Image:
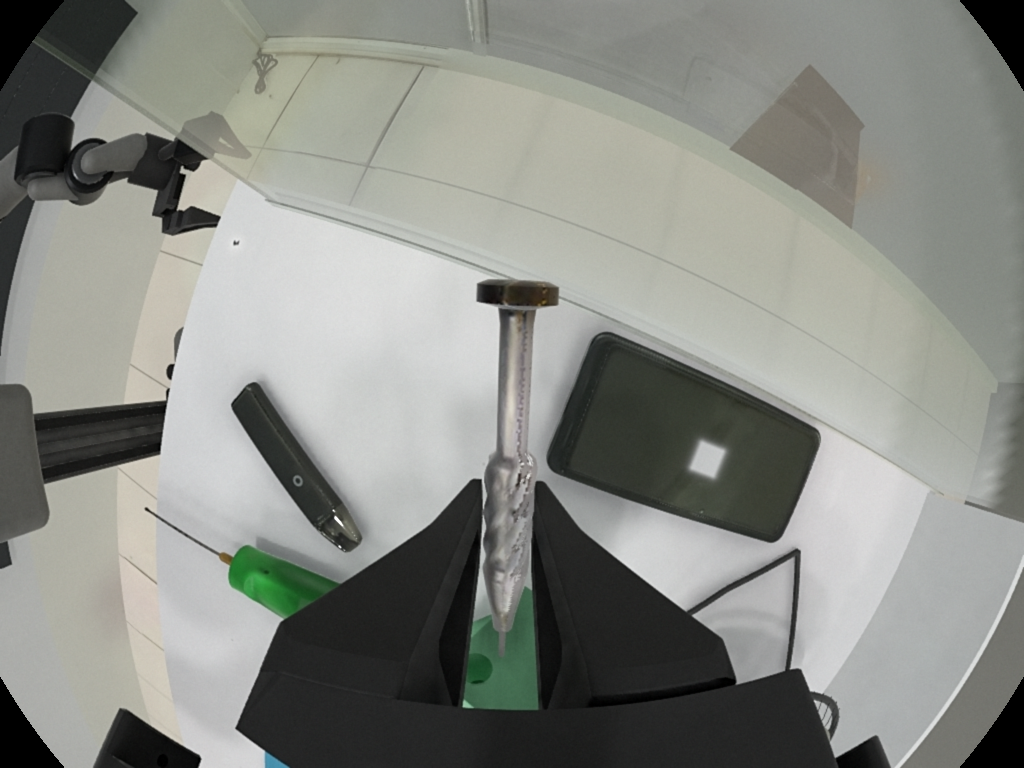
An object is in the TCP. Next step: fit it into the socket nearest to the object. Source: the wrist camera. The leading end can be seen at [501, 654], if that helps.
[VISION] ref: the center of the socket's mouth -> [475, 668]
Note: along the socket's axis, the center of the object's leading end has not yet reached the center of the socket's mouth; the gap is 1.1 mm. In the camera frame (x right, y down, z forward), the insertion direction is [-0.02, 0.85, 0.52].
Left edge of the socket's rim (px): [457, 668]
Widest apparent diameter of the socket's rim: 35 px
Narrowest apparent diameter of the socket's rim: 31 px
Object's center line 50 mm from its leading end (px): [505, 557]
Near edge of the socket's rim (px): [476, 683]
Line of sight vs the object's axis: 36°
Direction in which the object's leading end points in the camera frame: [-0.04, 0.96, 0.28]
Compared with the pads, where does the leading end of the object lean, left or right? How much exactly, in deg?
Left, 1°
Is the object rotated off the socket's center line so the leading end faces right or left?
Left
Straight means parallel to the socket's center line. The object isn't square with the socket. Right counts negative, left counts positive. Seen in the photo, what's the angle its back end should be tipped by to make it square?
2°
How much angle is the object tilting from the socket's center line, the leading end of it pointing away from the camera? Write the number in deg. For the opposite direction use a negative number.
-15
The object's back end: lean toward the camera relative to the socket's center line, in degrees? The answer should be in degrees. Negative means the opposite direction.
-15
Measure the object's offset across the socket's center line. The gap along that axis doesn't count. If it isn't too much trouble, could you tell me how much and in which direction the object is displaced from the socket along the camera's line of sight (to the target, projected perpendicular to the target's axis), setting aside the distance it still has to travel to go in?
4.6 mm away from the camera
